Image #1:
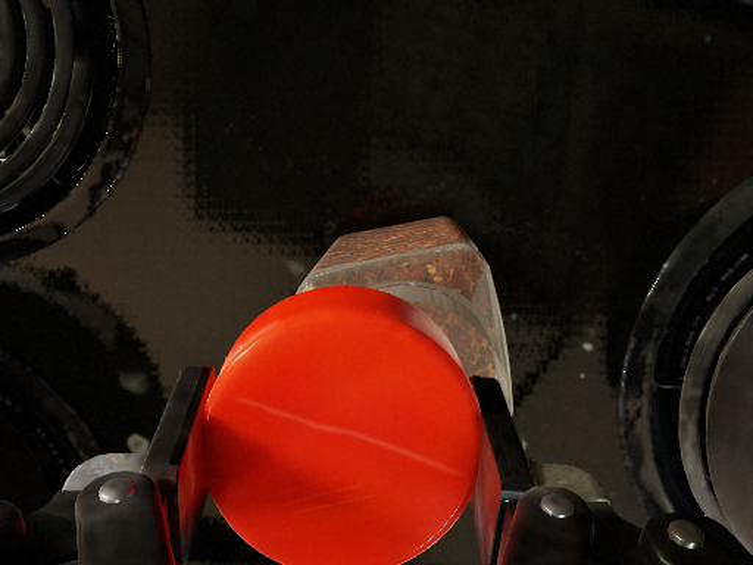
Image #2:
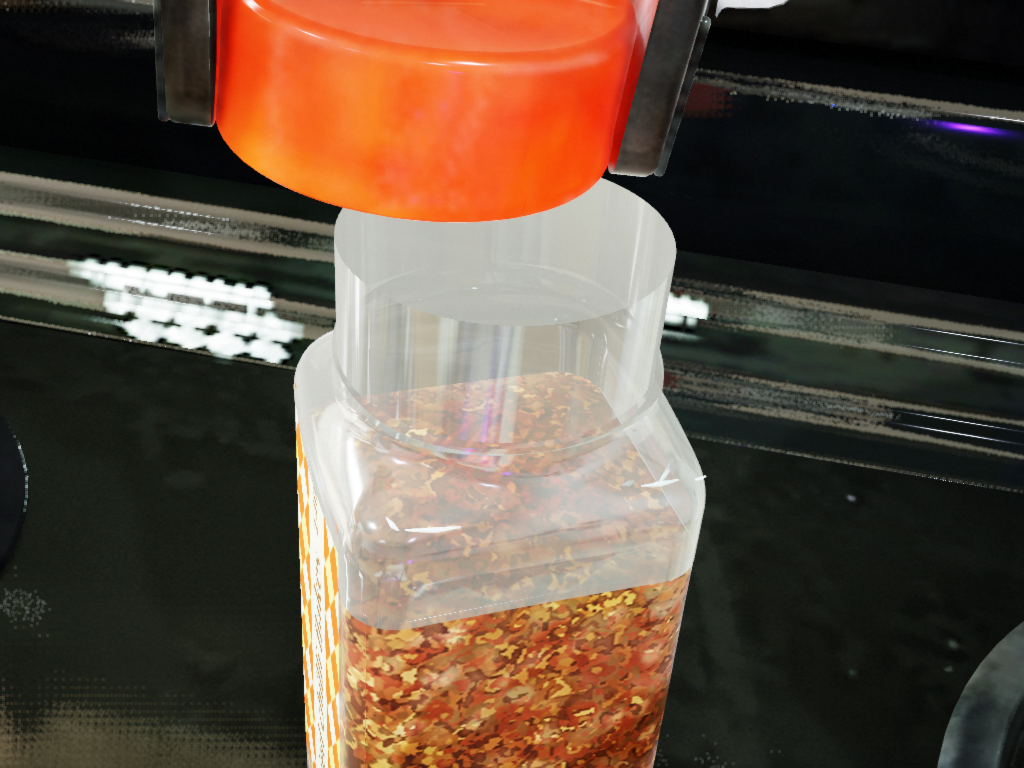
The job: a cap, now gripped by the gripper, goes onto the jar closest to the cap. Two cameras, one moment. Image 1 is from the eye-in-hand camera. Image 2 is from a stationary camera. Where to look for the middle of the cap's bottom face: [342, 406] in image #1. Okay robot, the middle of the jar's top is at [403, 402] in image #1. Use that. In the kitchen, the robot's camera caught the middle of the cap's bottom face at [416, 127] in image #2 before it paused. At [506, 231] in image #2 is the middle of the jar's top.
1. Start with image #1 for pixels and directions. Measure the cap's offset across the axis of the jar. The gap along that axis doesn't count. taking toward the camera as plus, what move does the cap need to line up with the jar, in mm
-2.3 mm

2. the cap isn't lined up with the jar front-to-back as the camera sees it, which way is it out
forward, toward the camera
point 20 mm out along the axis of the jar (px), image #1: [403, 434]
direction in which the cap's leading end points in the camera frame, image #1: [-0.03, -0.20, 0.98]
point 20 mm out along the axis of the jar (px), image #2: [516, 104]
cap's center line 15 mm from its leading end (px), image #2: [427, 25]
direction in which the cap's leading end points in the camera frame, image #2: [-0.15, 0.80, 0.58]
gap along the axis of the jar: 14.5 mm
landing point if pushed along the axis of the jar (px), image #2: [413, 218]
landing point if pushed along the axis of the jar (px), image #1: [348, 385]
